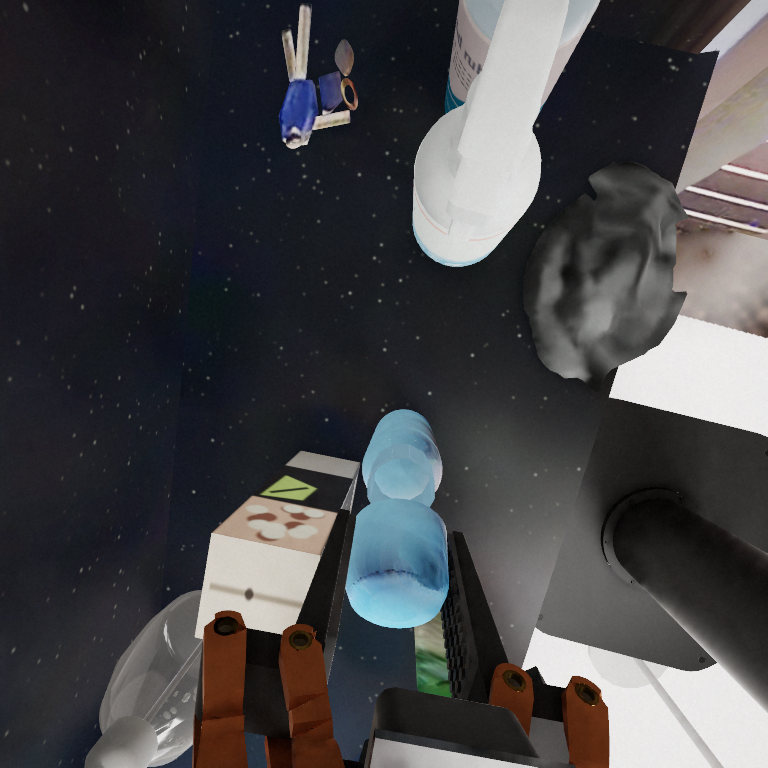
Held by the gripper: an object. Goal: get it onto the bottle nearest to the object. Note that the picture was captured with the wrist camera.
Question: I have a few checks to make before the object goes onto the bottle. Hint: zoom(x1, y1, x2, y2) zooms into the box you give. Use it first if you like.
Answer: zoom(310, 440, 560, 690)
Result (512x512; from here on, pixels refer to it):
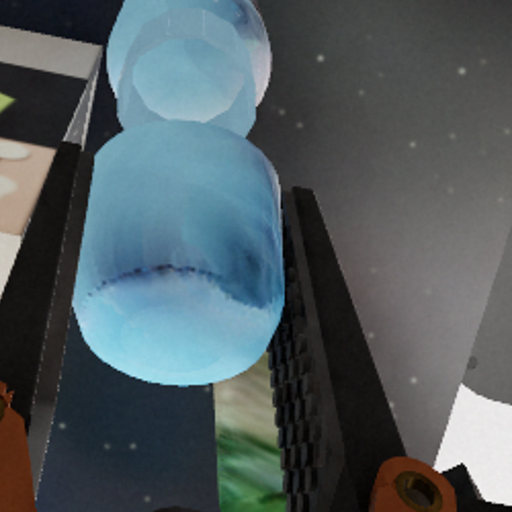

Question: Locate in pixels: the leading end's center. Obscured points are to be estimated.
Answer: (182, 191)

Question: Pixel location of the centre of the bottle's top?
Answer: (186, 102)

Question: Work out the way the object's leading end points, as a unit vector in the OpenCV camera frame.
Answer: [0.08, -0.50, 0.86]

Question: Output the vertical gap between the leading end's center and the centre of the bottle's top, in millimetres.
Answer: 30.6

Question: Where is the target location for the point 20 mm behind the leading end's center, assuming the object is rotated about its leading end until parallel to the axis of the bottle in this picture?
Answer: (180, 235)

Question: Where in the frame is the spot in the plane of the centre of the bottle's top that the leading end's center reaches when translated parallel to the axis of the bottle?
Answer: (185, 138)

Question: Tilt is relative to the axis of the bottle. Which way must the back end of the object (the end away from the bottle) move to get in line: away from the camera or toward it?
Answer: Toward it

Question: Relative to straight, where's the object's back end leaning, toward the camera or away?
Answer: It's leaning away from the camera.

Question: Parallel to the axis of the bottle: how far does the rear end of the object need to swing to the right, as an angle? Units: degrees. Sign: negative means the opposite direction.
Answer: 1

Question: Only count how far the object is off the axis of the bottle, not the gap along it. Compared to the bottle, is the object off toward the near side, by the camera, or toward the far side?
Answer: Toward the far side, 8.7 mm.

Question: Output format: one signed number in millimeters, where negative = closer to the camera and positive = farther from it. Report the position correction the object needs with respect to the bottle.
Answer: -8.7
